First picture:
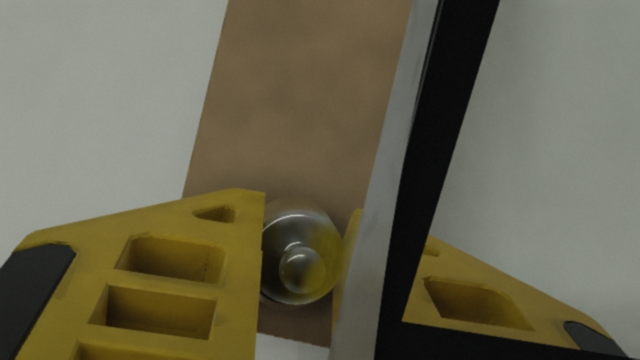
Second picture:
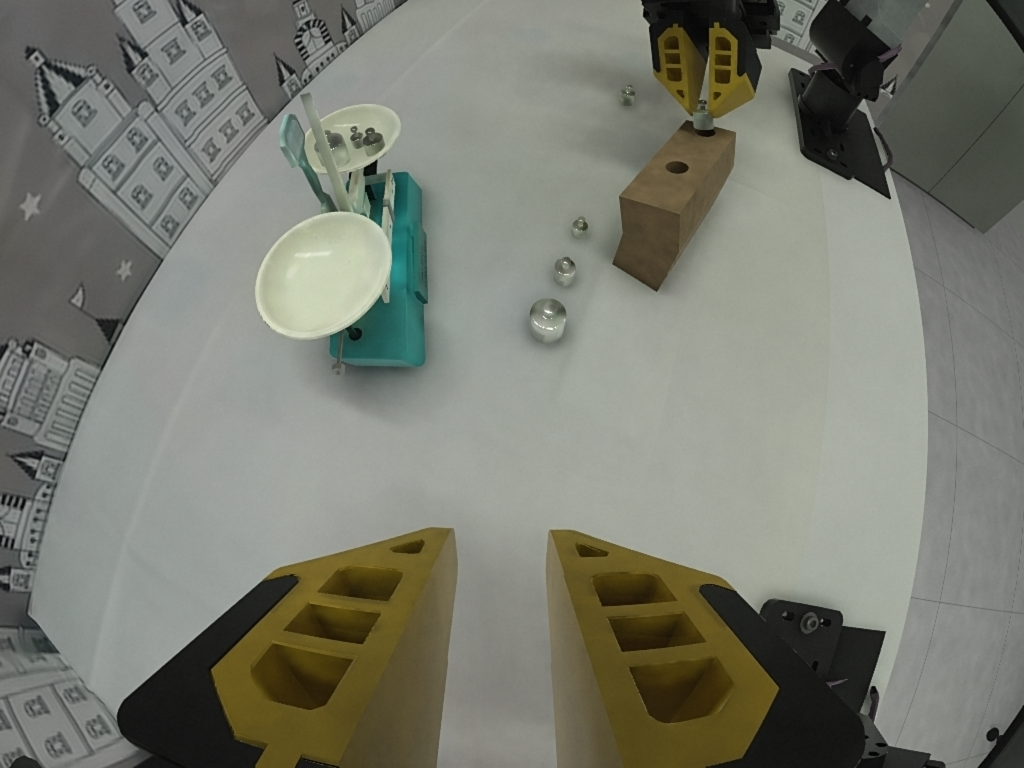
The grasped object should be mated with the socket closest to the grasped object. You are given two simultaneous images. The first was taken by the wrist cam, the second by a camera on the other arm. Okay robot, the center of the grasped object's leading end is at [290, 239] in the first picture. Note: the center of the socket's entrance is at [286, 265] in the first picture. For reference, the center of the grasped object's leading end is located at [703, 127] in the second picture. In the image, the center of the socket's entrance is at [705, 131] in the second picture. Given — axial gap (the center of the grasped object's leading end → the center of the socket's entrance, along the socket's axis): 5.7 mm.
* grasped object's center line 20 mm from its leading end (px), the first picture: [302, 271]
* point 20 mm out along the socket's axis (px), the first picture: [286, 269]
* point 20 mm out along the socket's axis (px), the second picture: [705, 108]
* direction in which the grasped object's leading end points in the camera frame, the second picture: [0.21, 0.69, 0.69]
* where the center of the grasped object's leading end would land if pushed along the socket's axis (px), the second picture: [703, 134]
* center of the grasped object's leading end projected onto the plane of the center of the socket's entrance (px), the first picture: [290, 239]
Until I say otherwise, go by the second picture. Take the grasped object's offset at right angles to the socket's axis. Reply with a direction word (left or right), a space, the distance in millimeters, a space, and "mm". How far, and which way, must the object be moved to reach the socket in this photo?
right 1.1 mm
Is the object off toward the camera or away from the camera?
toward the camera
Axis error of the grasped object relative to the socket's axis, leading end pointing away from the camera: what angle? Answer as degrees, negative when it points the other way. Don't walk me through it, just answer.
-14
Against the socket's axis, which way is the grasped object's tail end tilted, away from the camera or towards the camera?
away
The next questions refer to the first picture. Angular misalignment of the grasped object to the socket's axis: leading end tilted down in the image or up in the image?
up
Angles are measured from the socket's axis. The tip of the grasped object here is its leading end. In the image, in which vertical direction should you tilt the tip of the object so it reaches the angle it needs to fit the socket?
Down
